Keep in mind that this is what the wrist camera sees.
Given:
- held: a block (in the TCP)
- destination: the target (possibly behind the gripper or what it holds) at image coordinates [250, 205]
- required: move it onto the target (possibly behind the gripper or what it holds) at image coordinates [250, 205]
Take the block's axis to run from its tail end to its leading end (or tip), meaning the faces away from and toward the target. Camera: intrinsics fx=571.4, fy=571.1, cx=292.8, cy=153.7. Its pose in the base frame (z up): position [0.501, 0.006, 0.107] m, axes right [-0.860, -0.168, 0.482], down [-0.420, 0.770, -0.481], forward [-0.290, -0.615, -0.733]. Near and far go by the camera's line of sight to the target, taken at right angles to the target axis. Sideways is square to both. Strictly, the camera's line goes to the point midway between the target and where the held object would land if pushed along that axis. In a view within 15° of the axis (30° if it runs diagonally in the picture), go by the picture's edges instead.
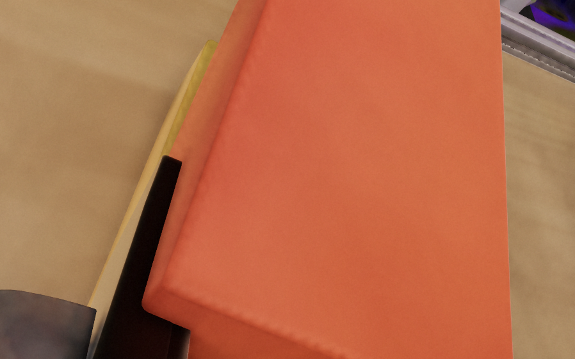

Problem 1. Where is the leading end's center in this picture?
(269, 192)
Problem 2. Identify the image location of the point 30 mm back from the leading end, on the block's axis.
(366, 94)
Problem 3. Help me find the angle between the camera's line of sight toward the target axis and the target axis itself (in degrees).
36 deg
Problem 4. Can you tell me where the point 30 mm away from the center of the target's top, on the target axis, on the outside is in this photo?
(334, 123)
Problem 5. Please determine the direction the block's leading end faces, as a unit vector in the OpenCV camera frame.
[-0.47, 0.49, 0.74]
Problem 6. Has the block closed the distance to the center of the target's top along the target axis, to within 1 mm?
no
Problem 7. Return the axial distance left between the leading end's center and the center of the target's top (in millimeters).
10.2 mm
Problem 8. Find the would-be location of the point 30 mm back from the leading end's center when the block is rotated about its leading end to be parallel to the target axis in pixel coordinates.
(370, 96)
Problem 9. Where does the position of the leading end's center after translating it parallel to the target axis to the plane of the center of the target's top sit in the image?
(244, 216)
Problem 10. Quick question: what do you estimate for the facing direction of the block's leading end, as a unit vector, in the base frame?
[-0.02, 0.00, -1.00]
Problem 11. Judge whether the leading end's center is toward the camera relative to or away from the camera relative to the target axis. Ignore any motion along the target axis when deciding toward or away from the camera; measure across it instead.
toward
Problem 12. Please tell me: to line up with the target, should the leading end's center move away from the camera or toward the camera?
away
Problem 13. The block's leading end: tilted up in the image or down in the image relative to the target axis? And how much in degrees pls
down, 1 deg
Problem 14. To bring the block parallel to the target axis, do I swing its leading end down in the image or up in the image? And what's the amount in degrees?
up, 1 deg
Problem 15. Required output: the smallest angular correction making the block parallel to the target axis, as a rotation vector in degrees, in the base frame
[0, -1, 0]
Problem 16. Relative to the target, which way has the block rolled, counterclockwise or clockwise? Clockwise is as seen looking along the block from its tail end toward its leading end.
clockwise
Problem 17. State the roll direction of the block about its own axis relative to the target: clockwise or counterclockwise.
clockwise
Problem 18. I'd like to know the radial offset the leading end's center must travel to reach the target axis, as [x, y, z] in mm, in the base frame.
[-0.5, -2.6, 0.0]
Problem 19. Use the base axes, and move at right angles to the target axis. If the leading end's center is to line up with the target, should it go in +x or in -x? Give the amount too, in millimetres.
-x, 0.5 mm
